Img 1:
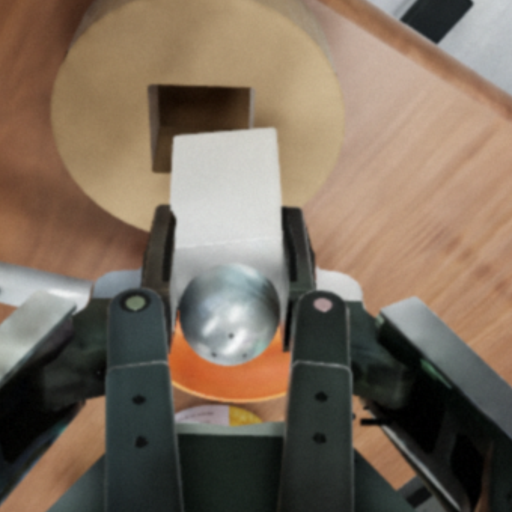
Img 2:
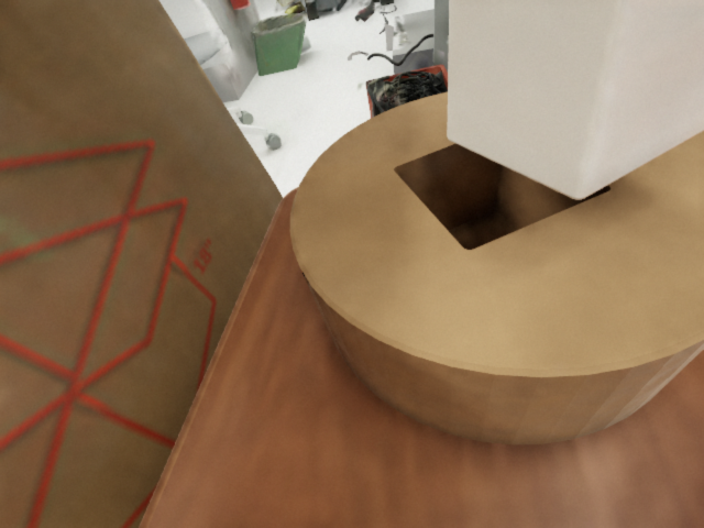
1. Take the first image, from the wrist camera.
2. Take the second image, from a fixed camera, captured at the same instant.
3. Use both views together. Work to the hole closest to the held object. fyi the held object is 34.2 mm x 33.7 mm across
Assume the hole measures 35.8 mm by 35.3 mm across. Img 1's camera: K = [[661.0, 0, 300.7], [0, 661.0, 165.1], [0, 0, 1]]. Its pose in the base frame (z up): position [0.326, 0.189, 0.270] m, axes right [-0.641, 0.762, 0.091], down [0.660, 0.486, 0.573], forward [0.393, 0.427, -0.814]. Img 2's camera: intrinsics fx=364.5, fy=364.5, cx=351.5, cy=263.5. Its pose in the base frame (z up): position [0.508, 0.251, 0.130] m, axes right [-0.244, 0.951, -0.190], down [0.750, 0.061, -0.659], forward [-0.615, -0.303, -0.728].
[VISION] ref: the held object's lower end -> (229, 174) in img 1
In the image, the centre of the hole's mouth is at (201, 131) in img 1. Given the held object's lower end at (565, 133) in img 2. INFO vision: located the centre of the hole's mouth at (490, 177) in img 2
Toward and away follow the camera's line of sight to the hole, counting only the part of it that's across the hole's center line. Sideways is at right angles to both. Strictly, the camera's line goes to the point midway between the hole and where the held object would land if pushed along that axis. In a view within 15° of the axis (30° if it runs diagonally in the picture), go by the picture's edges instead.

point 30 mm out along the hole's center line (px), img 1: (198, 183)
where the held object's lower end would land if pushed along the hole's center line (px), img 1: (229, 154)
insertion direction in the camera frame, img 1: [-0.09, -0.57, 0.81]
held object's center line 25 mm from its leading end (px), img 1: (229, 216)
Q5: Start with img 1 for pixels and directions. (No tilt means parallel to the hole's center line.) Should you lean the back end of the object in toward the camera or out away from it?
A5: away
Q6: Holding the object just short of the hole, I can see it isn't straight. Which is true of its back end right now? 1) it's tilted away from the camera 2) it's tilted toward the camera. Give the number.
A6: 2
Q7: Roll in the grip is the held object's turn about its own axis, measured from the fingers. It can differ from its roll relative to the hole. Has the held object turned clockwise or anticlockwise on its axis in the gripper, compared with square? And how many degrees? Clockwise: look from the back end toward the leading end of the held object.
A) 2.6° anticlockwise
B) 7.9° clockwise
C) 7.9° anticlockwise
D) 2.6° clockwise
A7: C
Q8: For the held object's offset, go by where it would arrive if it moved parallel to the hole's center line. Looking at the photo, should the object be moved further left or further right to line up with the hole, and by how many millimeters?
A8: Further left, 9.9 mm
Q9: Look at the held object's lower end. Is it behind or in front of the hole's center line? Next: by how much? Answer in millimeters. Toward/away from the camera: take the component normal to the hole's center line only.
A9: 9.3 mm behind
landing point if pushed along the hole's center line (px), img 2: (553, 182)
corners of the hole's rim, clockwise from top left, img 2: (392, 168), (506, 123), (614, 188), (467, 251)
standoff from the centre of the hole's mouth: 12.0 mm
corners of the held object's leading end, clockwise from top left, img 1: (172, 134), (275, 125), (282, 211), (187, 220)
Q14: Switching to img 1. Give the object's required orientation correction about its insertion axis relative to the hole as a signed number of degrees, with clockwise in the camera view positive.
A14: 7.2°
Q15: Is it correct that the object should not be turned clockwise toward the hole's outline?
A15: No
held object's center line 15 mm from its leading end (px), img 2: (580, 51)
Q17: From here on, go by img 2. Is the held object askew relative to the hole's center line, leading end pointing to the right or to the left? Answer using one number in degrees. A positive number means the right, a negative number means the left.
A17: +3.2
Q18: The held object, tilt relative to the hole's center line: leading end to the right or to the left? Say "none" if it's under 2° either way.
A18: right
